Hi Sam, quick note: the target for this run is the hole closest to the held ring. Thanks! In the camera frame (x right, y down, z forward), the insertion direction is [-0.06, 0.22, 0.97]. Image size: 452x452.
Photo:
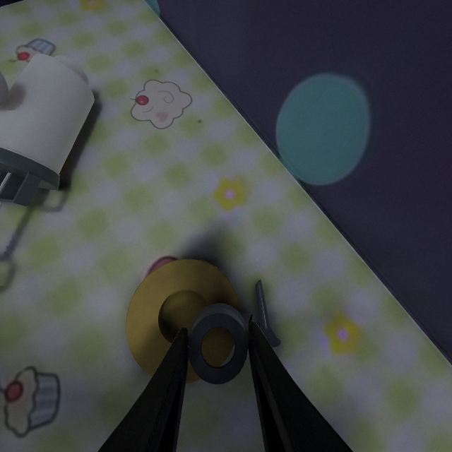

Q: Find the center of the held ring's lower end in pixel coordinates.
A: (218, 336)
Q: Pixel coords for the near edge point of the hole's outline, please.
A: (192, 290)
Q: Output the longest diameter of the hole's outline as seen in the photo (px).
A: 57 px
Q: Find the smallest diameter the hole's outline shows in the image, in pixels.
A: 51 px
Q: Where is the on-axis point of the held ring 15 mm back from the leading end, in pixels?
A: (218, 346)
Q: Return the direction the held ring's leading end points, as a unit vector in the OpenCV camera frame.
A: [-0.04, 0.32, 0.95]
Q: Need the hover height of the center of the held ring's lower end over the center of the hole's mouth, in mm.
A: 20.6 mm
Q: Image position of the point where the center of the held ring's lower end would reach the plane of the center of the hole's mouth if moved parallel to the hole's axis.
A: (218, 322)
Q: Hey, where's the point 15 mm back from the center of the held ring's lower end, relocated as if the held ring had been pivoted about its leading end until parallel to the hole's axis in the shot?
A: (218, 350)
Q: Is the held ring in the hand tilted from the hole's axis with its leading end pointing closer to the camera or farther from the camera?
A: Farther
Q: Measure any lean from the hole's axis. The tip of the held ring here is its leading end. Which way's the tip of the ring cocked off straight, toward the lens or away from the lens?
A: Away
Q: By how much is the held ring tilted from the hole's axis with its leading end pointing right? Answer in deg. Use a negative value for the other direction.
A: 2.4
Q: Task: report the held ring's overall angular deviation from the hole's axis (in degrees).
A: 5.9°
